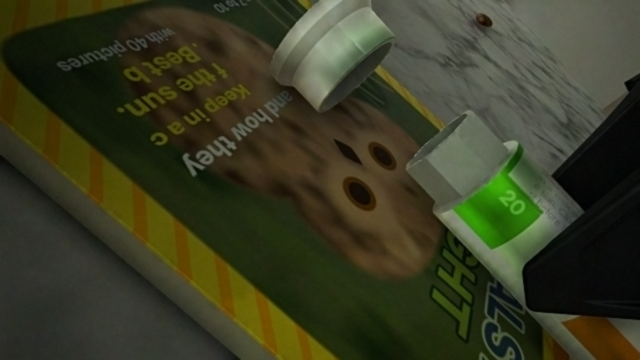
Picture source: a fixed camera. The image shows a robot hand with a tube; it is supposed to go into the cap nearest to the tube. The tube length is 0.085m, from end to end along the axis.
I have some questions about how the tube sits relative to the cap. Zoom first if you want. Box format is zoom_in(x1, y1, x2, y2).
zoom_in(220, 10, 550, 340)
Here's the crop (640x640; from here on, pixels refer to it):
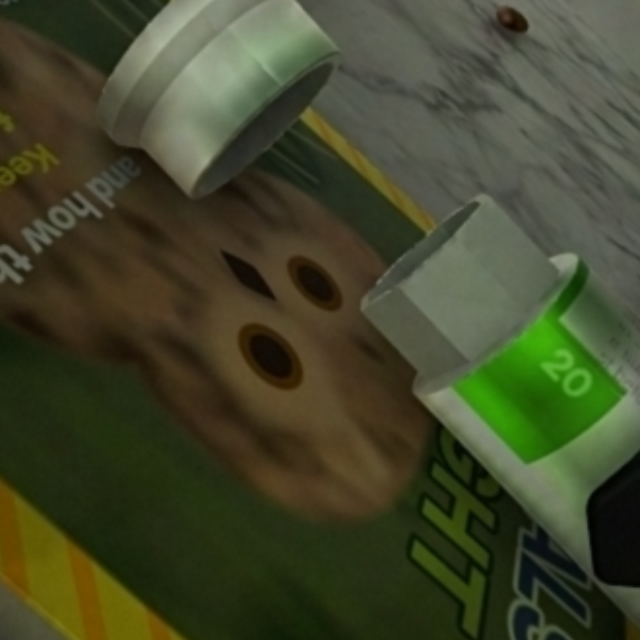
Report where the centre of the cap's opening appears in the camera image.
(266, 129)
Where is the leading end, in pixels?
(421, 251)
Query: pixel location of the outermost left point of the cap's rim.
(201, 191)
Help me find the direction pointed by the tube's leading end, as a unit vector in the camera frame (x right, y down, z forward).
[-0.69, -0.72, -0.01]
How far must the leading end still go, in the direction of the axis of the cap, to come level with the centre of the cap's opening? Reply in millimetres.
27 mm
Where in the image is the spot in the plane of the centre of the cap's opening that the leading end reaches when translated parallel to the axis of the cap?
(288, 106)
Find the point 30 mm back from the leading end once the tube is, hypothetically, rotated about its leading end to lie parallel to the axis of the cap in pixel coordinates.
(571, 413)
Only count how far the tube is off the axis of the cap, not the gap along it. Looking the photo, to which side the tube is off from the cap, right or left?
Right
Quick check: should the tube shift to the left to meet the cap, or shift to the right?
It should shift to the left.
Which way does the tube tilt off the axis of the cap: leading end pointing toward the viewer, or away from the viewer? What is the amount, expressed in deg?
Toward, 4°
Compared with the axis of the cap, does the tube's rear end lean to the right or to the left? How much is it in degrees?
Right, 1°
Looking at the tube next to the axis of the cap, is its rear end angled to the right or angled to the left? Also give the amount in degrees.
Right, 1°
